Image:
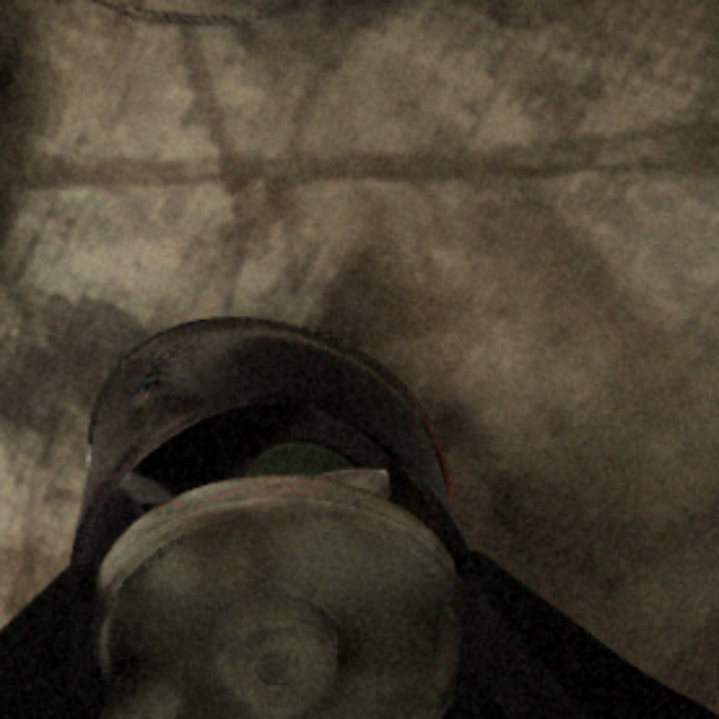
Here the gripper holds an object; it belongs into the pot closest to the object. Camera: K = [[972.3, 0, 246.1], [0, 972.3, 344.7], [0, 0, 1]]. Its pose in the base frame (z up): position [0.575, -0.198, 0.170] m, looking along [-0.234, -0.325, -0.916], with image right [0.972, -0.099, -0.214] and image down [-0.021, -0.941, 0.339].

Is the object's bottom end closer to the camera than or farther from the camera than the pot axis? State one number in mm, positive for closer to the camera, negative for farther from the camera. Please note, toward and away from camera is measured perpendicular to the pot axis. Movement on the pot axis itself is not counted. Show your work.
Leading end at (276, 623), pot at (277, 606)
Gap along the axis ≈ 36.3 mm
Pushed straight in, it lands at (320, 481)
Its miss has a component of 132.3 px closer to the camera
Scale that way ≈ 5.4 px/mm
Offset = 132.3 / 5.4 = 24.5 mm
So: 24.5
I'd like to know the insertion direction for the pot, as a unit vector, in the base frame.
[0.00, 0.00, -1.00]
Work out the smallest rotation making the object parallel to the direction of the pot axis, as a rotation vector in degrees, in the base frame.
[-5, -14, 0]
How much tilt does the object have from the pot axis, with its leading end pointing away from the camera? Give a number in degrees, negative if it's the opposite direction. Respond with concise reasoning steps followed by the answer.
Leading end at (276, 623)
10 mm back along its center line: (281, 685)
If it were straight, that would be at (259, 678)
The difference has a component of 0.6 px farther from the camera
At about 7.29 px/mm, that's 0.6 / 7.29 = 0.1 mm
Its tail end leans asin(0.1 / 10) = 1° that way, so its leading end points closer to the camera
So: -1
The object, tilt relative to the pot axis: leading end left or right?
left
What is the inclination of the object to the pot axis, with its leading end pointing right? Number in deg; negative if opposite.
-15
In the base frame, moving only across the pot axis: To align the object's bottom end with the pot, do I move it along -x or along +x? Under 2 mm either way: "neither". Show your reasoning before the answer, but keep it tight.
Move right ≈ -0.5 mm, along [0.94, -0.34, 0.00]
Move farther from the camera ≈ 24.5 mm, along [-0.34, -0.94, 0.00]
x: -0.5 × 0.94 + 24.5 × -0.34 = -8.8 mm
So: -x
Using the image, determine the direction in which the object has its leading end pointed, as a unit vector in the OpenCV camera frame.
[-0.03, -0.41, 0.91]
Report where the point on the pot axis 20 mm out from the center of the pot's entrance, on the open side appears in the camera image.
(252, 688)
